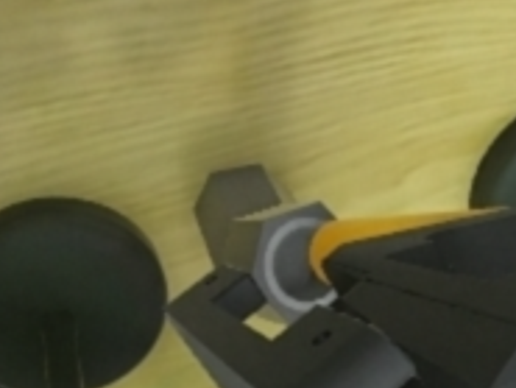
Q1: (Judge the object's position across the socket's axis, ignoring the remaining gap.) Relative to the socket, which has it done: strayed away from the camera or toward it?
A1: away
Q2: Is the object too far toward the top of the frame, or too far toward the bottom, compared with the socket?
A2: Too far toward the top
